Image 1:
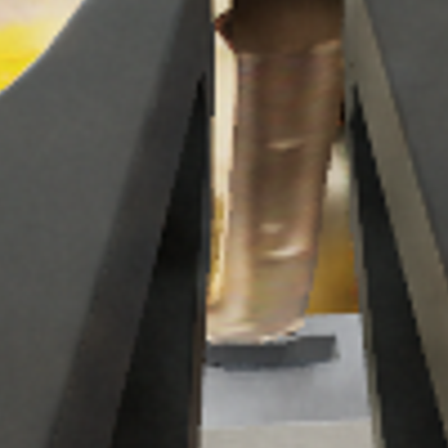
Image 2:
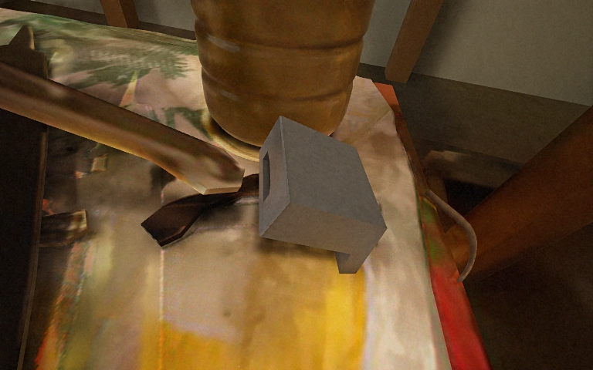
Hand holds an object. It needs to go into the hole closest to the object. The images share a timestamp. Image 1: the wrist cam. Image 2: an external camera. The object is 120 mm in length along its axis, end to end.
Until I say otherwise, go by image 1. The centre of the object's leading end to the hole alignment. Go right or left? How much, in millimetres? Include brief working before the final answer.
Leading end at [240, 335], hole at [272, 353]
Gap along the axis ≈ 7.3 mm
Pushed straight in, it lands at [238, 352]
Its miss has a component of 33.6 px left
Scale that way ≈ 6.93 px/mm
Offset = 33.6 / 6.93 = 4.8 mm
So: 4.8 mm right
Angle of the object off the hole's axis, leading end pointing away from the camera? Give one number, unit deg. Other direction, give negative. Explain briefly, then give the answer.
If it were straight, the object would be seen about 20° from end-on
It's seen about 15° from end-on
Its rear end leans 20 - 15 = 5° towards the camera, so its leading end points away from the camera
So: +5
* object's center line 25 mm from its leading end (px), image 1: [242, 287]
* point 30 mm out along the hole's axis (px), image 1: [282, 277]
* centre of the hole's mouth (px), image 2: [266, 174]
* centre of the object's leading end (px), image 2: [243, 179]
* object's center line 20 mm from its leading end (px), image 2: [172, 154]
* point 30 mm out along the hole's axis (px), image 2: [164, 142]
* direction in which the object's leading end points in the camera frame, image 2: [0.81, 0.31, 0.50]
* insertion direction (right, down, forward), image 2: [0.86, 0.27, 0.43]
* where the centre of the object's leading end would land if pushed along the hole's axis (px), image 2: [266, 186]
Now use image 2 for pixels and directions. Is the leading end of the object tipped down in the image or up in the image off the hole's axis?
down
